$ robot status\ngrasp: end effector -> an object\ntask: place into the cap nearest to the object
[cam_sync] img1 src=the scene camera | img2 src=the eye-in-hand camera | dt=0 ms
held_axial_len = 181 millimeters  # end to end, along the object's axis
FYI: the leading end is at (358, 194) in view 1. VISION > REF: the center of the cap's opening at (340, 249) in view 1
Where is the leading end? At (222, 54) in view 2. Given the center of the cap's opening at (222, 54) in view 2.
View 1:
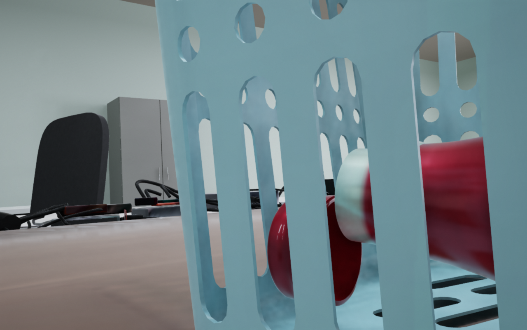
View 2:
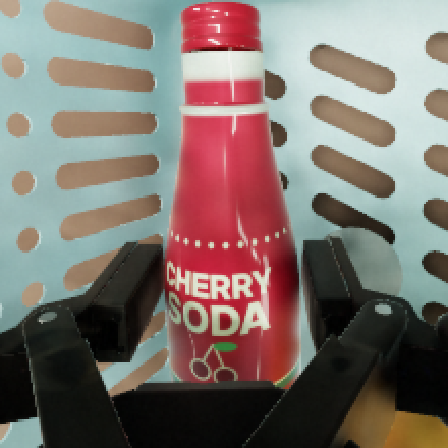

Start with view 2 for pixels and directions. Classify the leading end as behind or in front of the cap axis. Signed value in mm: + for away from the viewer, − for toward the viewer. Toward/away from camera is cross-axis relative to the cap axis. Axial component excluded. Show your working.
View 2: leading end at (222, 54), cap at (222, 54)
View 1: leading end at (358, 194), cap at (340, 249)
Let g be the gap along the axis, d the offset away from view 2's camera, and s the offset to the right in view 2
s ≈ 0.1 mm
In view 2 it looks -0.2 mm out along the axis: 0.98 g + 0.18 d = -0.2
In view 1 it looks -17.0 mm across the axis (down is positive): 0.95 d + 0.31 s = -17.0
Solving: g = 3.1 mm, d = -17.9 mm
Answer: -17.9
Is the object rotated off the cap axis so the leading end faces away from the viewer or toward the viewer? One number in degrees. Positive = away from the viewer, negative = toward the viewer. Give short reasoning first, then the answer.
If it were straight, the object would be seen about 80° from end-on
It's seen about 86° from end-on
Its tail end leans 86 - 80 = 6° away from the viewer, so its leading end points toward the viewer
Answer: -6
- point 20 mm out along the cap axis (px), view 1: (407, 253)
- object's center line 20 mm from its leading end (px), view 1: (422, 199)
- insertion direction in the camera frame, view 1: [-0.80, 0.07, 0.59]
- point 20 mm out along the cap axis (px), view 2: (225, 105)
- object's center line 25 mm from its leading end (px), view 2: (226, 124)
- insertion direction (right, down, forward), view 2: [-0.05, -1.00, -0.09]
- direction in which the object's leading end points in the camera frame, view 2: [-0.02, -0.98, -0.20]
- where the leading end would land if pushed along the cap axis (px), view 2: (222, 45)
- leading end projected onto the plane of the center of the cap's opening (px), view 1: (349, 195)
